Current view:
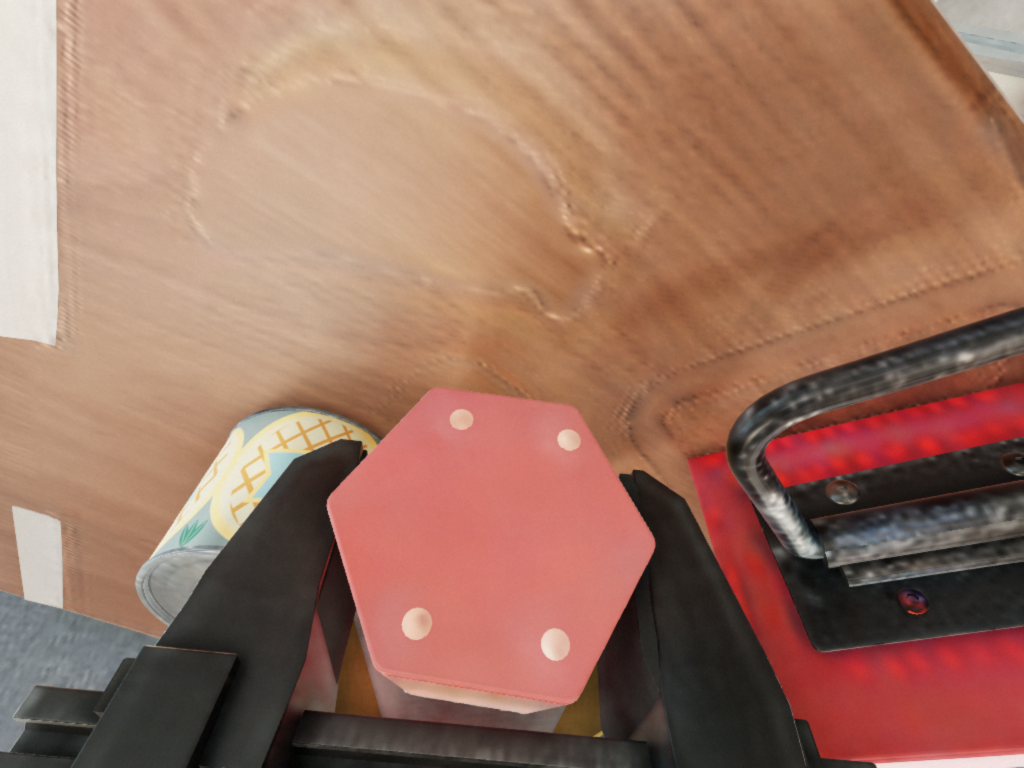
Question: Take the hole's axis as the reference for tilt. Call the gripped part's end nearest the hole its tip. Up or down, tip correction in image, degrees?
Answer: Down 3°
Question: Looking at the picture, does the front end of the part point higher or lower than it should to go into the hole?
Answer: higher
